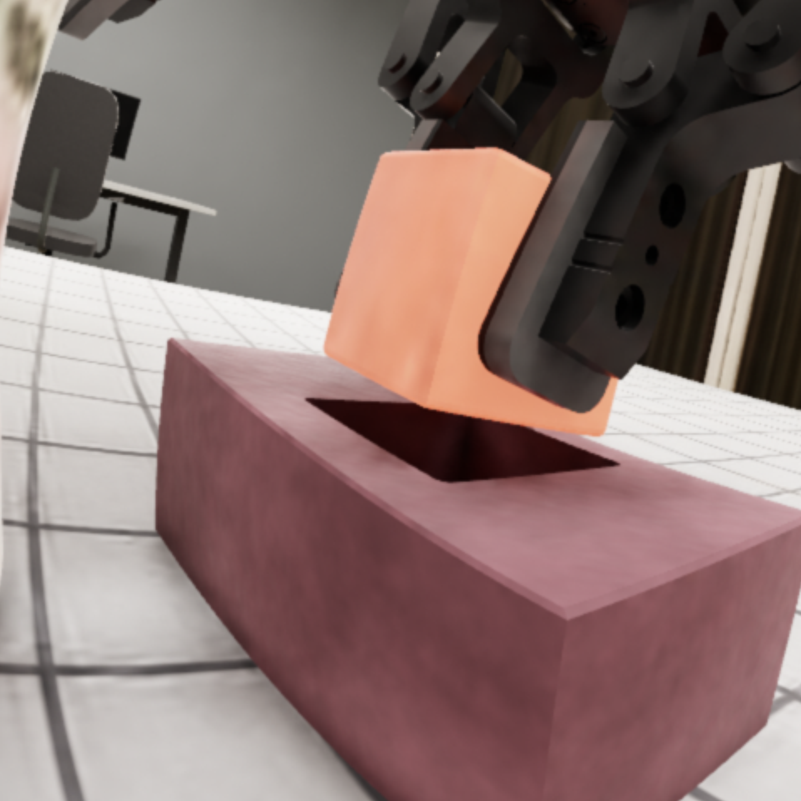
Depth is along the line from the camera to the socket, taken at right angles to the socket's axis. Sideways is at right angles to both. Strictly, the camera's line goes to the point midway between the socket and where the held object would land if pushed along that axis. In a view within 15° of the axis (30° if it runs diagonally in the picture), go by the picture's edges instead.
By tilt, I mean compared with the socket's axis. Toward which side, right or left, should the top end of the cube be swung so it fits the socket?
left

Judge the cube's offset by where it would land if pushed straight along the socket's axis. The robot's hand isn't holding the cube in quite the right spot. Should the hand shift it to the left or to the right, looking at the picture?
It should shift it to the right.

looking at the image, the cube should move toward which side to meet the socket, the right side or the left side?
the right side

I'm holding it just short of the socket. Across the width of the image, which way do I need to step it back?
To the right.

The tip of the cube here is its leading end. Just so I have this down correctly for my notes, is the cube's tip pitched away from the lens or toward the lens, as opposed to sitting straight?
Toward

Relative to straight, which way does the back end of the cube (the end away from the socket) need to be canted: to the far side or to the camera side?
Camera side
